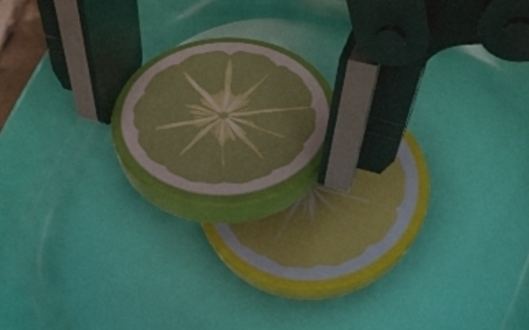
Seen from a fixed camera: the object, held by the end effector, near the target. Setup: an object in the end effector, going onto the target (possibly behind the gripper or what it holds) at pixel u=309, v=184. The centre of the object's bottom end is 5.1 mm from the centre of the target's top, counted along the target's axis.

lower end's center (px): [223, 140]
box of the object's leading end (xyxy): [118, 65, 331, 225]
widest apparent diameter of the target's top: 235 px
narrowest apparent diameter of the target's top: 202 px
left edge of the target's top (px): [195, 197]
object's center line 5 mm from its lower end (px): [223, 125]
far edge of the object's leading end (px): [217, 65]
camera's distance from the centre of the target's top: 19.0 cm
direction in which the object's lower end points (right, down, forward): [0.10, 0.52, 0.85]
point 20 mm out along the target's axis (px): [309, 136]
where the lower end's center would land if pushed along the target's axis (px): [225, 151]

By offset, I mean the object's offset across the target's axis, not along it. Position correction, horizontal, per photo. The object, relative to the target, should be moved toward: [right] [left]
Right

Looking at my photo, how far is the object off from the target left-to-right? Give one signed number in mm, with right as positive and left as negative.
-18.4 mm

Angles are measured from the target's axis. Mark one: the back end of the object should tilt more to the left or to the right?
left

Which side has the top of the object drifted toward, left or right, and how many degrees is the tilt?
Right, 6°

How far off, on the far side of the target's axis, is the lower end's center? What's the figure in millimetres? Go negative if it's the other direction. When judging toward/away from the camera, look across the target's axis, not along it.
11.0

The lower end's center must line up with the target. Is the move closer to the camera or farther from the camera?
closer

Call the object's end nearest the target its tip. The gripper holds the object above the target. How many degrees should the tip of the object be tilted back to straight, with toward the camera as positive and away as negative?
-10°

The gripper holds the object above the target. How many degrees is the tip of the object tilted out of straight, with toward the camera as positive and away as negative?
+10°
